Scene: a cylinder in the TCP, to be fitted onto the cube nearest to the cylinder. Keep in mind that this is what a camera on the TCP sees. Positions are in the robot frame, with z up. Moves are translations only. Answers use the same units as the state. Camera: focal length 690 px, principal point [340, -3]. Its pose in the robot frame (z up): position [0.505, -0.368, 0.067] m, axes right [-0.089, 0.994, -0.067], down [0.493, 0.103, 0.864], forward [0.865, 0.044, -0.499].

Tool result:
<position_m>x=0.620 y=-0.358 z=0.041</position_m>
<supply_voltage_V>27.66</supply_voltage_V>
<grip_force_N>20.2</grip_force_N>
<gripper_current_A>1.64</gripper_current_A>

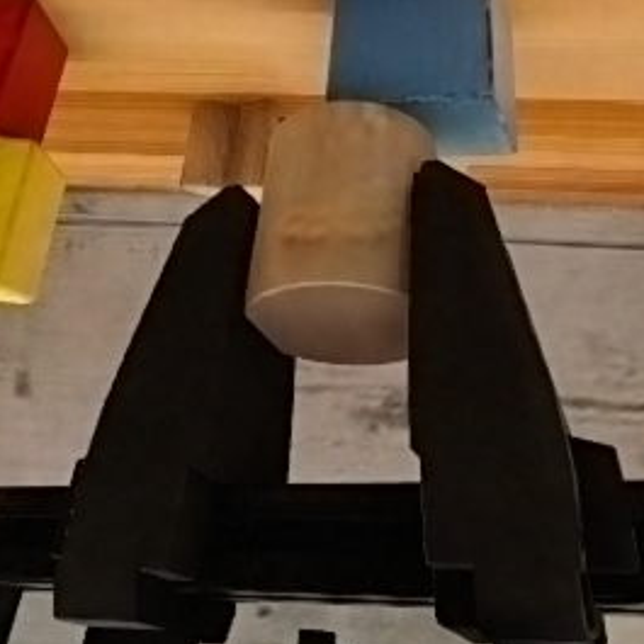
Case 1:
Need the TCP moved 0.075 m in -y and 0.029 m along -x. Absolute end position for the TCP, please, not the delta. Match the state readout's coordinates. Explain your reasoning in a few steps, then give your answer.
Now at x=0.620 y=-0.358 z=0.041
Move by x=-0.029 y=-0.075 z=0.000
x: 0.620 - 0.029 = 0.591
y: -0.358 - 0.075 = -0.433
z: 0.041 + 0.000 = 0.041
So: x=0.591 y=-0.433 z=0.041
